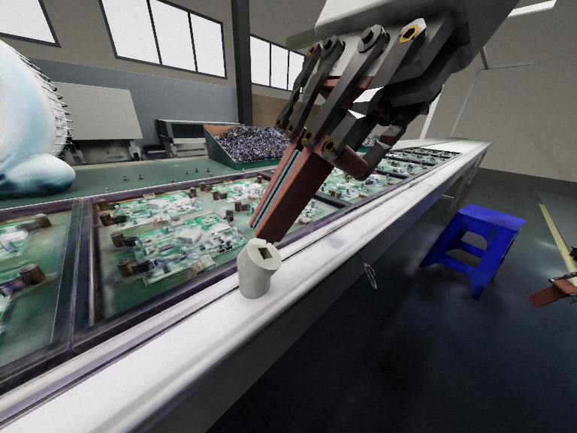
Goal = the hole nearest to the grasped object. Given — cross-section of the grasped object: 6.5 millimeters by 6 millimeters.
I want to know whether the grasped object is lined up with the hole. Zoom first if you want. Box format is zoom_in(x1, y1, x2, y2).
zoom_in(210, 200, 310, 300)
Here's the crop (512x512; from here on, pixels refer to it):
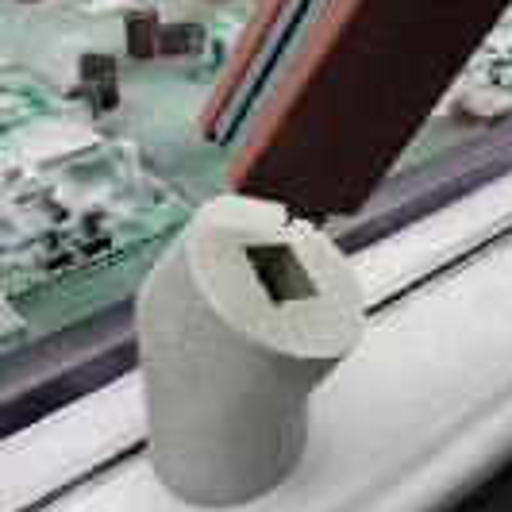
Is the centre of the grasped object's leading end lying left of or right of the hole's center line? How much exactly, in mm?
3.6 mm left
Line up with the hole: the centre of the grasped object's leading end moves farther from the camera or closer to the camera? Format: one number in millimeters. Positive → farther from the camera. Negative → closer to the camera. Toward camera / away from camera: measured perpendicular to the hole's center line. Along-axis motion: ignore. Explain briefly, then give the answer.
Leading end at x=295, y=215, hole at x=281, y=271
Gap along the axis ≈ 6.2 mm
Pushed straight in, it lands at x=273, y=242
Its miss has a component of 17.4 px farther from the camera
Scale that way ≈ 4.07 px/mm
Offset = 17.4 / 4.07 = 4.3 mm
Answer: -4.3
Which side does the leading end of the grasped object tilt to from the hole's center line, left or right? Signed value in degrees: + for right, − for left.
9
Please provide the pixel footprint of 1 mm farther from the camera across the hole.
4.2
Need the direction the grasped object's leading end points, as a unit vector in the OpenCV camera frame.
[-0.47, 0.82, 0.34]
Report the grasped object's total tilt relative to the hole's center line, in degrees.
10
